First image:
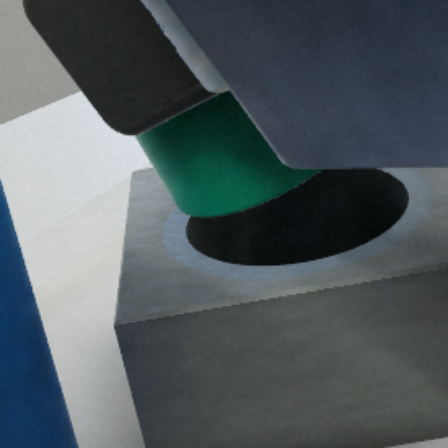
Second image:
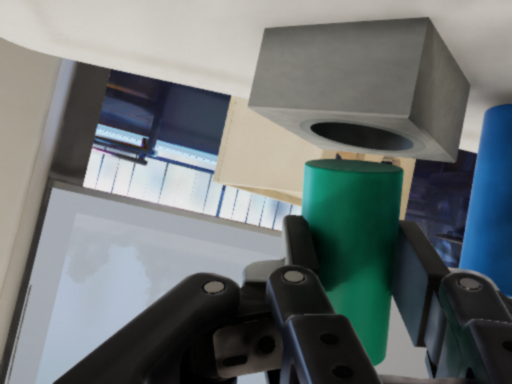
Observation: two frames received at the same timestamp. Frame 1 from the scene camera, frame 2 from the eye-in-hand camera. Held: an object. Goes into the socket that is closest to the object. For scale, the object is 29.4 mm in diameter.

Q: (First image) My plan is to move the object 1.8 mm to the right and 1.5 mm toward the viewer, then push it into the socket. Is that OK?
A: Not yet. Swing the object's back end 17° to the right, pivoting on its leading end. Then make that move, and push it straight in.
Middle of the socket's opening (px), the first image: (296, 210)
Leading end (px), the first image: (272, 154)
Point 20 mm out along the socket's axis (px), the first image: (271, 73)
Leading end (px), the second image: (353, 165)
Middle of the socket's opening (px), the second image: (361, 137)
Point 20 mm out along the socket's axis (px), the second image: (347, 203)
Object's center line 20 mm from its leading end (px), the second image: (348, 229)
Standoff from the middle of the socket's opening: 8.3 mm
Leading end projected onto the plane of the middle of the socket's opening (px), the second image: (358, 138)
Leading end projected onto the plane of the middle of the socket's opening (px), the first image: (282, 208)
